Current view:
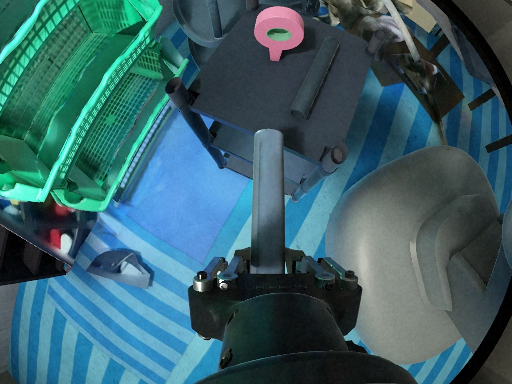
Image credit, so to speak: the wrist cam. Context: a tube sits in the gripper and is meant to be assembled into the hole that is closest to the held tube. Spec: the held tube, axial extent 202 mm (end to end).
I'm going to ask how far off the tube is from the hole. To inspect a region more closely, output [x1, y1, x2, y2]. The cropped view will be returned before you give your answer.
[120, 0, 380, 260]
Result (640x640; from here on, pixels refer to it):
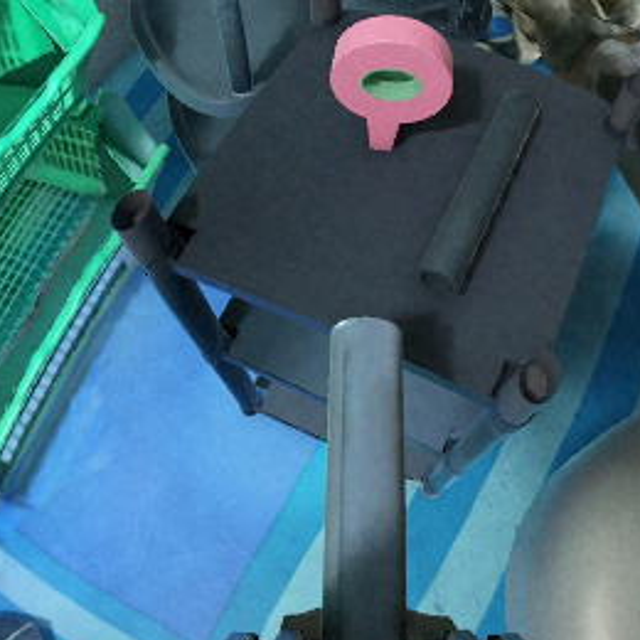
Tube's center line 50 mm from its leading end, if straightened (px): [355, 434]
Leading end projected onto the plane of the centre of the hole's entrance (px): [391, 81]
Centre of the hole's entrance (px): [391, 85]
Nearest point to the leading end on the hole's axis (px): [365, 335]
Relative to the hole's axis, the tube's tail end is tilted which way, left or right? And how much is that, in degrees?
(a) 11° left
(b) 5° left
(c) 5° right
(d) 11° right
c
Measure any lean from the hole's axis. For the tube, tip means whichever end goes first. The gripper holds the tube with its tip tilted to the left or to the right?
The tip is tilted to the left.
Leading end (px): [366, 332]
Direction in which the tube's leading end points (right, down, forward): [0.03, -0.91, 0.41]
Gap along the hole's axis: 169 mm
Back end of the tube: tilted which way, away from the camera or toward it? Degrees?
Toward the camera, 16°
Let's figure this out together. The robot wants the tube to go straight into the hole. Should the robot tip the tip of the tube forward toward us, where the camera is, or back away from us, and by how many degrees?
Forward toward us, 16 degrees.
